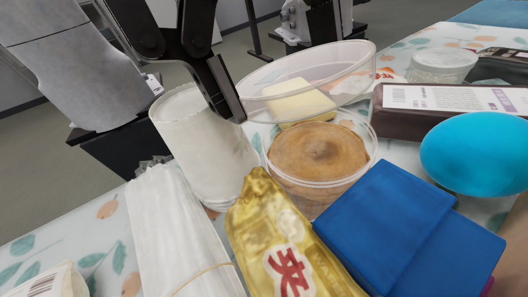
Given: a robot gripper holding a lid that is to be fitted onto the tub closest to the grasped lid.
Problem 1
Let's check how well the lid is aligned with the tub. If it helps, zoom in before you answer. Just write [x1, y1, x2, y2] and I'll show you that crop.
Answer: [160, 10, 430, 280]
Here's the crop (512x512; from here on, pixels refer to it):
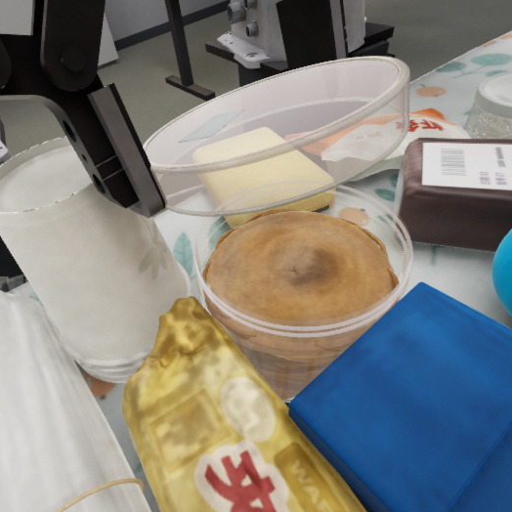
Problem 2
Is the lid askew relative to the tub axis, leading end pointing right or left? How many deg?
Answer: right, 10.4°
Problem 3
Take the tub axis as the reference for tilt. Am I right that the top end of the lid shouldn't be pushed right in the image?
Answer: No
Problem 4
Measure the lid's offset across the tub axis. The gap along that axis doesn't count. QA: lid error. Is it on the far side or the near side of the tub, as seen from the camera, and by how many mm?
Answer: Far side, 10.1 mm
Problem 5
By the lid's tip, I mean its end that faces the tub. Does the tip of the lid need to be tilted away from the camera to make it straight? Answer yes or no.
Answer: yes
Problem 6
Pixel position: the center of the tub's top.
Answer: (294, 239)
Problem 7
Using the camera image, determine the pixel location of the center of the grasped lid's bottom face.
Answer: (266, 149)
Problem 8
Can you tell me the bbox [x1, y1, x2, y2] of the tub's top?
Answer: [193, 180, 413, 330]
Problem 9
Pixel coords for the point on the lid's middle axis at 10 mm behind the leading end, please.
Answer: (260, 120)
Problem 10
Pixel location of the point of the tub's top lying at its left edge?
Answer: (193, 242)
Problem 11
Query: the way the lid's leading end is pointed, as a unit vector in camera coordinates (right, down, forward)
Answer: [0.33, 0.77, 0.55]
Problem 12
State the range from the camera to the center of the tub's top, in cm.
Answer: 13.7 cm
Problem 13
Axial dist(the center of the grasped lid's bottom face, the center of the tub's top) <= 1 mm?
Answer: no
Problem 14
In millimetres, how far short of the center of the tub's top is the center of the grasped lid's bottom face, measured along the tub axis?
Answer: 33.7 mm
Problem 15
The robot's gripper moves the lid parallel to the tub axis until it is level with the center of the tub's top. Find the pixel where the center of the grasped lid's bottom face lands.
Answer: (269, 223)
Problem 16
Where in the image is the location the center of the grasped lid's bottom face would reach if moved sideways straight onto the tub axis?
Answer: (296, 163)
